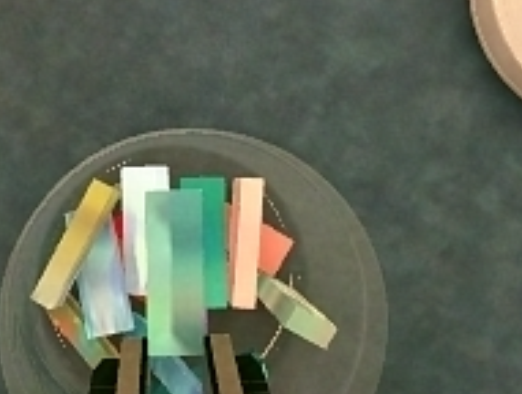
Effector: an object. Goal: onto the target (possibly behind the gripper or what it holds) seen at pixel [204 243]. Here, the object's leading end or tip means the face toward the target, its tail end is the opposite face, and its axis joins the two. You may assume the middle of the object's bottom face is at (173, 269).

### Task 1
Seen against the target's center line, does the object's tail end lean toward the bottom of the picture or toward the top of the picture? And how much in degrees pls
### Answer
Can't tell exactly from this view: probably between 22 degrees up and 6 degrees down. I'd look again from closer, or from another side.
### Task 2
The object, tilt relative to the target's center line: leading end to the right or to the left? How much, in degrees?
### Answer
Can't tell exactly from this view: somewhere between 6 degrees left and 23 degrees right. I'd look again from closer, or from another side.
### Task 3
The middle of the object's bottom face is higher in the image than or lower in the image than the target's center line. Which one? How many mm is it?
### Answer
3.5 mm lower
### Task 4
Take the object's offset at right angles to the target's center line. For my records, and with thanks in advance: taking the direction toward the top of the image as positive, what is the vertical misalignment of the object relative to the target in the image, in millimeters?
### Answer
-3.5 mm
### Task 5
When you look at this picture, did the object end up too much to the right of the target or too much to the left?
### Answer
left
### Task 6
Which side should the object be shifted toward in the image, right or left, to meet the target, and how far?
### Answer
Right, 12.5 mm
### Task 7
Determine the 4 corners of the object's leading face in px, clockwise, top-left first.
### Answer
(145, 190), (199, 190), (202, 348), (147, 350)
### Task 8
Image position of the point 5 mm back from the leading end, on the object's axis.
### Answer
(175, 271)
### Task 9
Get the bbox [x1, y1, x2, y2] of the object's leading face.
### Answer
[145, 190, 202, 350]
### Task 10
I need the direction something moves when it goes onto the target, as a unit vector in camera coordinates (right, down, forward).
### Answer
[-0.05, -0.01, 1.00]
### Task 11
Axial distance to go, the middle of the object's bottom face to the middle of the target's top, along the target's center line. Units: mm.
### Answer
Hard to tell when looking along the axis: probably 16 to 37 mm. A side view would settle it.
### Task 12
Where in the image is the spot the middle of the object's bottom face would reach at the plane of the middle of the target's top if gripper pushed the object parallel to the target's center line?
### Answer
(165, 254)
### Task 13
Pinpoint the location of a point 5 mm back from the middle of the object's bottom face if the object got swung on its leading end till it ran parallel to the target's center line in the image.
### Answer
(175, 272)
